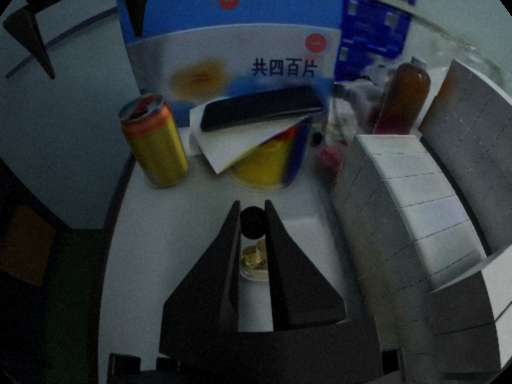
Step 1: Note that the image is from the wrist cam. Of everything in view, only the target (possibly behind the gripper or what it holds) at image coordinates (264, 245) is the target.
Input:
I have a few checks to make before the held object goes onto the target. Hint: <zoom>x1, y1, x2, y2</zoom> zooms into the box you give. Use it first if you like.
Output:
<zoom>210, 210, 310, 310</zoom>
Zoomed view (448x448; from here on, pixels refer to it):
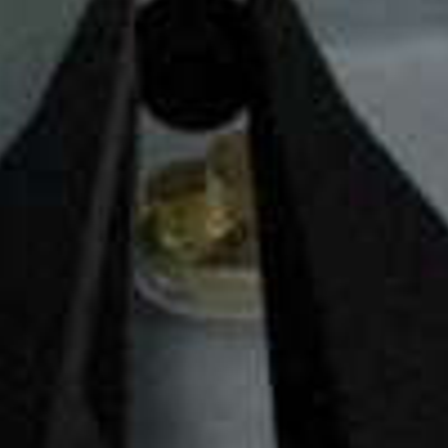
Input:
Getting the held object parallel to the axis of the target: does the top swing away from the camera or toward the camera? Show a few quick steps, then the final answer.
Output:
If it were straight, the held object would be seen about 26° from end-on
It's seen about 39° from end-on
Its top leans 39 - 26 = 13° away from the camera, so its leading end points toward the camera
Answer: Toward
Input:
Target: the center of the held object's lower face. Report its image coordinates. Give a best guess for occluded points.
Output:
(195, 90)
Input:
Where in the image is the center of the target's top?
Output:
(243, 159)
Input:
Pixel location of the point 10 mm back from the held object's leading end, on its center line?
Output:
(194, 41)
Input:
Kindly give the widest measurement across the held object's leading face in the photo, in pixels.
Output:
113 px
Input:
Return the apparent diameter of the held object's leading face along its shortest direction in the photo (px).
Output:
87 px
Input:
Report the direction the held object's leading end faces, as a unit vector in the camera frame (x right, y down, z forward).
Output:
[0.01, 0.75, 0.66]
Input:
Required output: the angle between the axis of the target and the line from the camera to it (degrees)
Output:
22 degrees
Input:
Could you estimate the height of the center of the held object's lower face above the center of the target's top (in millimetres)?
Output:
30.3 mm
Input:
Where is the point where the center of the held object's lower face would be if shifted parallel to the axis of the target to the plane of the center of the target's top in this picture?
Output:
(200, 172)
